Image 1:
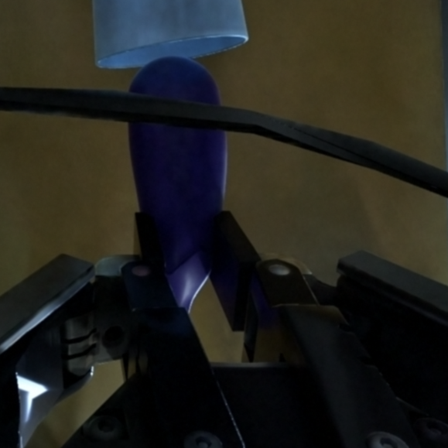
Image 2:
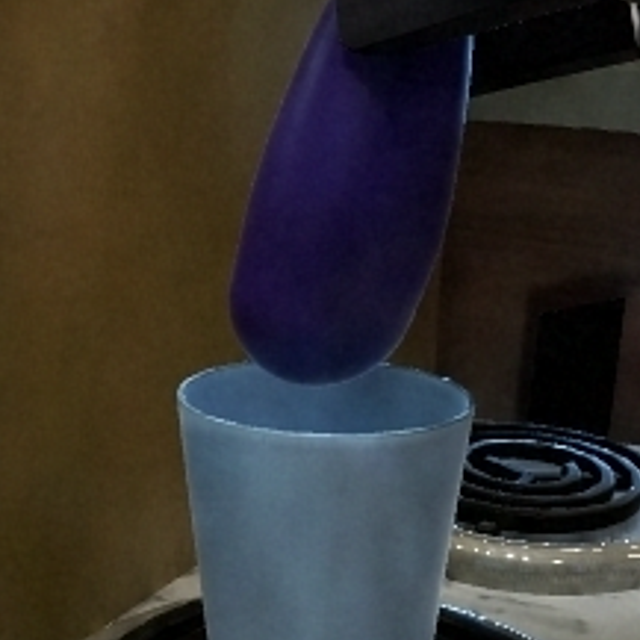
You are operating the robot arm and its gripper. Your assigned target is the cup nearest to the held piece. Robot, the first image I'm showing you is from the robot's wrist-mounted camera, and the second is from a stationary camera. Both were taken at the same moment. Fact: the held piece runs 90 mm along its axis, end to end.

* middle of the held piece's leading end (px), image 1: (168, 57)
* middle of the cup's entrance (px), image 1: (169, 53)
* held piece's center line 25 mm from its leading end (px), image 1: (174, 131)
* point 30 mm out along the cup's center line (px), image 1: (180, 146)
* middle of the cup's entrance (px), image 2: (326, 390)
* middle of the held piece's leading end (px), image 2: (298, 381)
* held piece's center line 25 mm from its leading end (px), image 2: (334, 234)
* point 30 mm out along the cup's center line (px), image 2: (336, 203)
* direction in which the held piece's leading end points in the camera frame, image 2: [-0.28, 0.91, 0.31]
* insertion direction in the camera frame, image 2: [-0.08, 0.96, 0.28]
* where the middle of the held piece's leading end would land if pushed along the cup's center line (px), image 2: (298, 384)
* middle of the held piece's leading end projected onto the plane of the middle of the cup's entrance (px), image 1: (168, 56)
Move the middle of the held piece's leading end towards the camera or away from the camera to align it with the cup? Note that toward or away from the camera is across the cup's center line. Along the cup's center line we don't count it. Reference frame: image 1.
towards
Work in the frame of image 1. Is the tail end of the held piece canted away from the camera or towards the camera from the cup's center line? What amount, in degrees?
12° towards
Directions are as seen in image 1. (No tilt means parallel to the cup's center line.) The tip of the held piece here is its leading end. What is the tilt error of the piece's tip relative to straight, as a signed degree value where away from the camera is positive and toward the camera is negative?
+12°
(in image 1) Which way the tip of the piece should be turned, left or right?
It should be turned to the left.
